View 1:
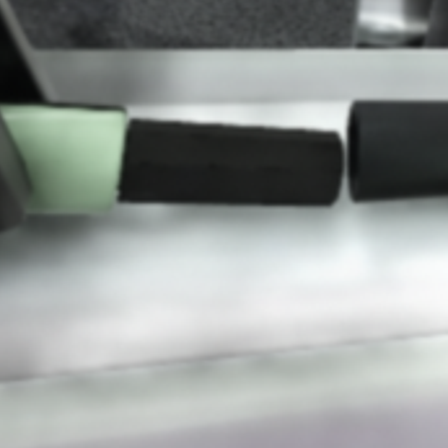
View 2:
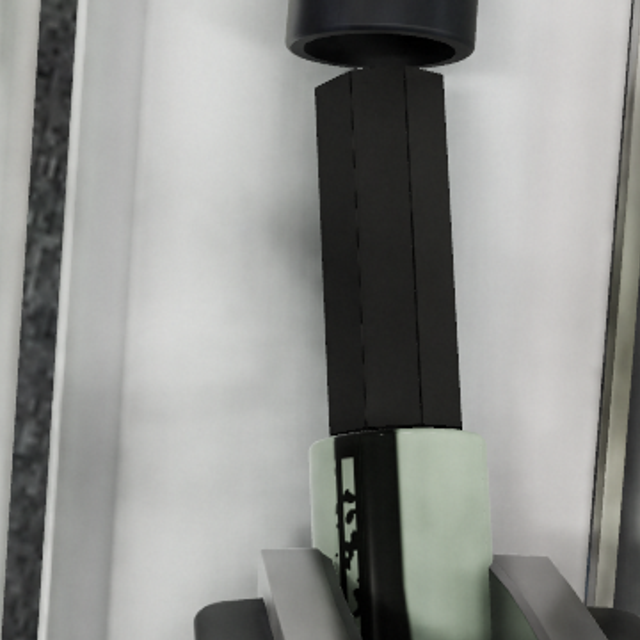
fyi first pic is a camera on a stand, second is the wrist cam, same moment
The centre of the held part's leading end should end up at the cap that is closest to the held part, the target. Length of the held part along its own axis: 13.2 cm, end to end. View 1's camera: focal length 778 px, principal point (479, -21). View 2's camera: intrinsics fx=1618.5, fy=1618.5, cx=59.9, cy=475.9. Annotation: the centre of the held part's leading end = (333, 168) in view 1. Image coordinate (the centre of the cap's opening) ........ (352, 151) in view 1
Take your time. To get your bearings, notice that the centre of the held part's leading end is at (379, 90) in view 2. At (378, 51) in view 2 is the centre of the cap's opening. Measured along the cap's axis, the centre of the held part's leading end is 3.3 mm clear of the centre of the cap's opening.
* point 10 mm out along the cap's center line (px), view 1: (297, 152)
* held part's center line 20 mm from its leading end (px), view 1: (222, 164)
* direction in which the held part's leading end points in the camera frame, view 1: [0.89, 0.14, 0.43]
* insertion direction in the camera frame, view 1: [0.96, 0.03, 0.28]
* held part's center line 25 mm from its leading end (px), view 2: (390, 327)
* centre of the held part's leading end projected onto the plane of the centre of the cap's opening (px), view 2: (381, 58)
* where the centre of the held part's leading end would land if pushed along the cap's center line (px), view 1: (351, 167)

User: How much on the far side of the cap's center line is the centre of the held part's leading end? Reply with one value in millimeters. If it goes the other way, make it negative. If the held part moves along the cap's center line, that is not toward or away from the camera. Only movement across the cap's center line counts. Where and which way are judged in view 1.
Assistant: 1

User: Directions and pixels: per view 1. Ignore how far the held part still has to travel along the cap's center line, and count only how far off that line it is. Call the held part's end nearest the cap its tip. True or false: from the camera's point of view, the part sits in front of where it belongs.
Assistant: False

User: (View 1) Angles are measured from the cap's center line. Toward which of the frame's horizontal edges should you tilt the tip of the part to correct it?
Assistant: Toward the top edge

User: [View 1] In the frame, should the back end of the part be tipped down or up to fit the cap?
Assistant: down

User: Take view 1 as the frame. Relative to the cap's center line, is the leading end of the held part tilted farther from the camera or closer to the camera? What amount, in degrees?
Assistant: 10 degrees farther

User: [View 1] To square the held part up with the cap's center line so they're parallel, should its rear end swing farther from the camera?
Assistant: yes

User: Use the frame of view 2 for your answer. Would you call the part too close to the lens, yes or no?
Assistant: No

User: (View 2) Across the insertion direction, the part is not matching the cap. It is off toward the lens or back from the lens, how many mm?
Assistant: Back from the lens, 3 mm.

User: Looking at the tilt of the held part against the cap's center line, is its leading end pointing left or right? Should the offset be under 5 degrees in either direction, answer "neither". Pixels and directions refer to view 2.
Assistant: left

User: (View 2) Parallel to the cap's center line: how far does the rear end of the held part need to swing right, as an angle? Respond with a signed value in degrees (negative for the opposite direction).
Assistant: -7
